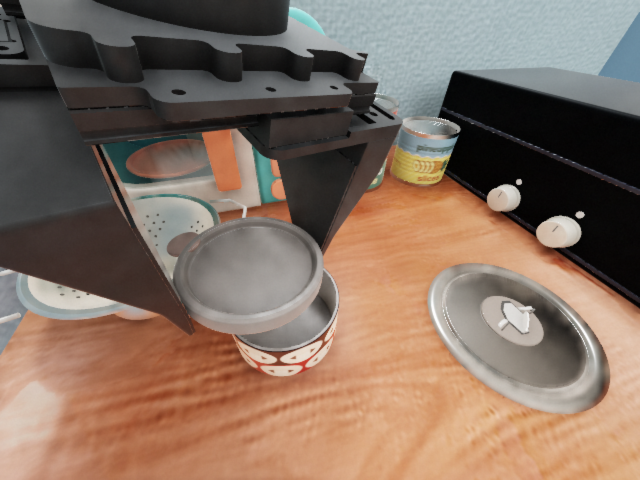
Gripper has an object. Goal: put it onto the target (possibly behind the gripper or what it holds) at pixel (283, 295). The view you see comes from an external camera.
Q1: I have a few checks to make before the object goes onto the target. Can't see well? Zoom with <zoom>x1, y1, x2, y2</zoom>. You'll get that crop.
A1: <zoom>140, 180, 410, 450</zoom>
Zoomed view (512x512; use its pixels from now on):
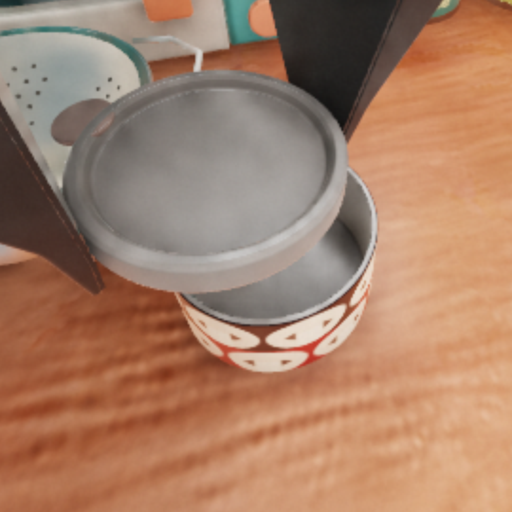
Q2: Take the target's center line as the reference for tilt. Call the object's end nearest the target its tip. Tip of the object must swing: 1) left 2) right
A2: 2
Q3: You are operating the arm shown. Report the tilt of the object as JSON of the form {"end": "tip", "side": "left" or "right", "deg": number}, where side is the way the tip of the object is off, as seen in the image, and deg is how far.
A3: {"end": "tip", "side": "left", "deg": 4.2}
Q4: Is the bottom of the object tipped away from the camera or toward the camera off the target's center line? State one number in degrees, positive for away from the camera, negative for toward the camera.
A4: -0.8
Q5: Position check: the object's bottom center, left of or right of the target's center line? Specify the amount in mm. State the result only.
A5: 12.3 mm left
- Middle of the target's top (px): (271, 218)
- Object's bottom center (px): (216, 173)
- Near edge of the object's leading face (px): (232, 290)
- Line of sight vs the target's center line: 35.4°
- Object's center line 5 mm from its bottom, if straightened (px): (213, 160)
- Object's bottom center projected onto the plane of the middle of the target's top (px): (228, 223)
